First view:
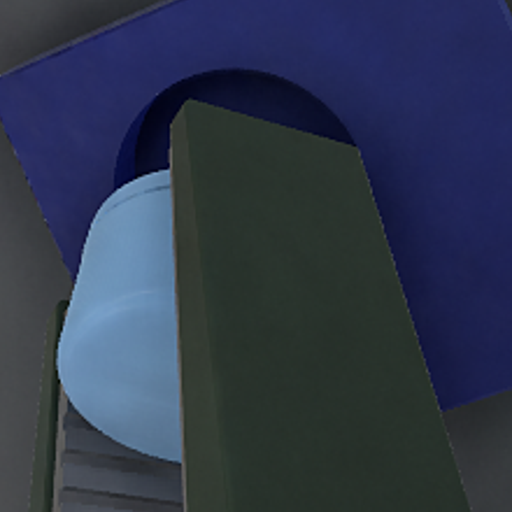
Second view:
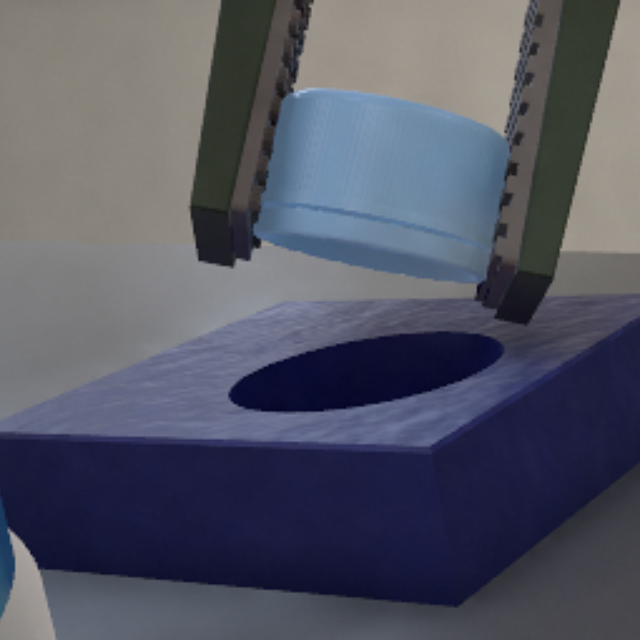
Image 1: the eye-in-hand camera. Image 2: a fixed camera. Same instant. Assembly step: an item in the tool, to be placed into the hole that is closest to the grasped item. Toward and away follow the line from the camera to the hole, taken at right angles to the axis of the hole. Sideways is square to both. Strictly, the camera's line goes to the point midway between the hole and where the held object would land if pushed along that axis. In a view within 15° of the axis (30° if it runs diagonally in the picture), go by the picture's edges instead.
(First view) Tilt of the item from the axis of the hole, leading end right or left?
Left

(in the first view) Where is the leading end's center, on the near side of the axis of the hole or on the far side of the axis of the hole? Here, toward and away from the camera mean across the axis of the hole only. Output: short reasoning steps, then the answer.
The first view: leading end at [209, 256], hole at [238, 196]
The second view: leading end at [370, 258], hole at [367, 369]
Let g be the gap along the axis, d the offset away from the first view's camera, and s the offset to the right in the first view
s ≈ 0.0 mm
In the first view it looks 8.3 mm out along the axis: 0.37 g + 0.93 d = 8.3
In the second view it looks 14.3 mm out along the axis: 0.97 g + 0.01 d + 0.24 s = 14.3
Solving: g = 14.7 mm, d = 3.1 mm
Final answer: Far side

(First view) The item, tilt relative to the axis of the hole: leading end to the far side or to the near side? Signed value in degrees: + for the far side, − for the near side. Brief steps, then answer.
Leading end at [209, 256]
10 mm back along its center line: [199, 322]
If it were straight, that would be at [193, 290]
The difference has a component of 29.5 px to the far side
At about 7.89 px/mm, that's 29.5 / 7.89 = 3.7 mm
Its rear end leans asin(3.7 / 10) = 22° that way, so its leading end points to the near side
Final answer: -22

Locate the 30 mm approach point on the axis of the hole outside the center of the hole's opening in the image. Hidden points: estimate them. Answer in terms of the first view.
[194, 288]

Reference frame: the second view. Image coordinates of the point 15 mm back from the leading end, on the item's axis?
[392, 147]

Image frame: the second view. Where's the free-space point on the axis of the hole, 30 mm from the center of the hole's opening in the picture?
[327, 146]

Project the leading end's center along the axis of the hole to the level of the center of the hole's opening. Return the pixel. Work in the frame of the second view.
[389, 365]

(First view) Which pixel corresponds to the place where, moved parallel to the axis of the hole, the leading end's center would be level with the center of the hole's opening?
[229, 214]
